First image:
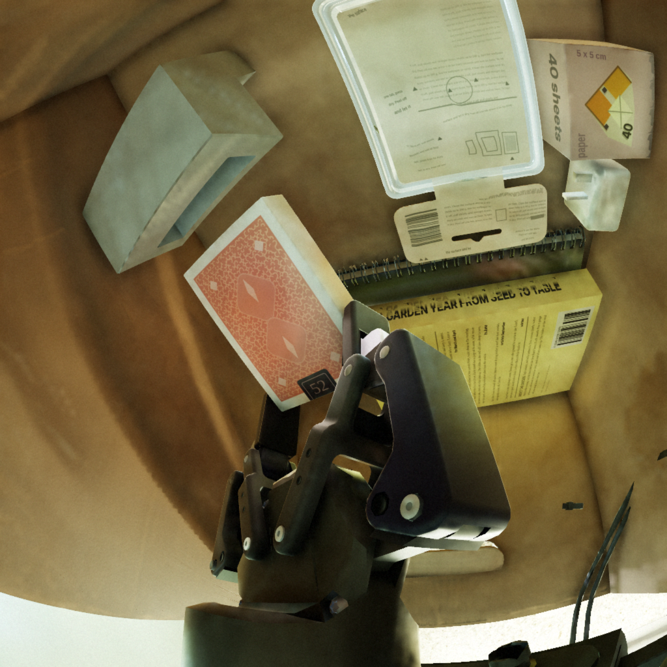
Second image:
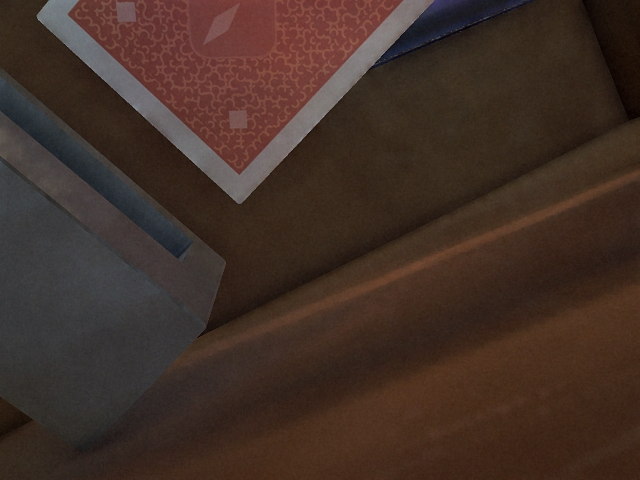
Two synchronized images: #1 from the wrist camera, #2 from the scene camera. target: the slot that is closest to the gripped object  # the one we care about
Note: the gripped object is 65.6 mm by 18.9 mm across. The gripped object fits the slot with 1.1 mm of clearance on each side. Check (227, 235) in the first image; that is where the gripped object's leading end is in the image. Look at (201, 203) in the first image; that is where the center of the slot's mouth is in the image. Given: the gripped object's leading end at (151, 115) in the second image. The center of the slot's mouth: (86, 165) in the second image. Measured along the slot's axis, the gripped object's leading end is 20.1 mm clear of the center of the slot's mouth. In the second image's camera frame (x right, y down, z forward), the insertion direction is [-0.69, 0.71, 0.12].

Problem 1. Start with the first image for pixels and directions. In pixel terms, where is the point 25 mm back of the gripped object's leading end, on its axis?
(255, 276)

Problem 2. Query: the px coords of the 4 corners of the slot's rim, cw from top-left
(228, 157), (256, 155), (183, 237), (156, 248)

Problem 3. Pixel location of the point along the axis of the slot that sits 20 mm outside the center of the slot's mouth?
(223, 235)

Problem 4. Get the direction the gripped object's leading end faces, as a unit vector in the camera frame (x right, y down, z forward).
[-0.55, -0.81, -0.19]

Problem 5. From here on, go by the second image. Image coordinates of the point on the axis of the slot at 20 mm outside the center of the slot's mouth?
(136, 107)

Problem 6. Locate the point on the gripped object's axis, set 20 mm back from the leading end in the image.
(201, 58)

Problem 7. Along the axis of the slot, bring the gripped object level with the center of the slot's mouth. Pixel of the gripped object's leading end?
(103, 170)

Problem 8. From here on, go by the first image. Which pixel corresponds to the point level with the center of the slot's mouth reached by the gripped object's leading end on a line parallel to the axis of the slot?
(206, 205)

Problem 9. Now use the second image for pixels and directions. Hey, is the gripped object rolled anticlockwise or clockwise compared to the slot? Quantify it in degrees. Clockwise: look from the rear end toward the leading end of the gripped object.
3° clockwise

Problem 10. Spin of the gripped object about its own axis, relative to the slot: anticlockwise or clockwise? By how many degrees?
3° clockwise

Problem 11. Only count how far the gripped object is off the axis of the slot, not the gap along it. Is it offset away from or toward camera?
Away

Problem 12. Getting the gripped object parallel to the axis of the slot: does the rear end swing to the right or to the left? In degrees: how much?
0°

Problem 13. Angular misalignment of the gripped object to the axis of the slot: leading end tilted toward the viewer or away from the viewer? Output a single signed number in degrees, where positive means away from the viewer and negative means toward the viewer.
2

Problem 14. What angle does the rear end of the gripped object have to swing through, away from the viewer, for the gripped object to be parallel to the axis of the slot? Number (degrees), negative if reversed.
2

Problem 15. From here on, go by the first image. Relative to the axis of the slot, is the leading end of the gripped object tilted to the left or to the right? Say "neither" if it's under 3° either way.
neither

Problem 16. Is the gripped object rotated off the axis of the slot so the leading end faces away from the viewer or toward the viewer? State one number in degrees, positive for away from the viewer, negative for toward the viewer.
1

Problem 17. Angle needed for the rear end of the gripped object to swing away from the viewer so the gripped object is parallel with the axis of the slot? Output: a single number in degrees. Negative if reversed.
1
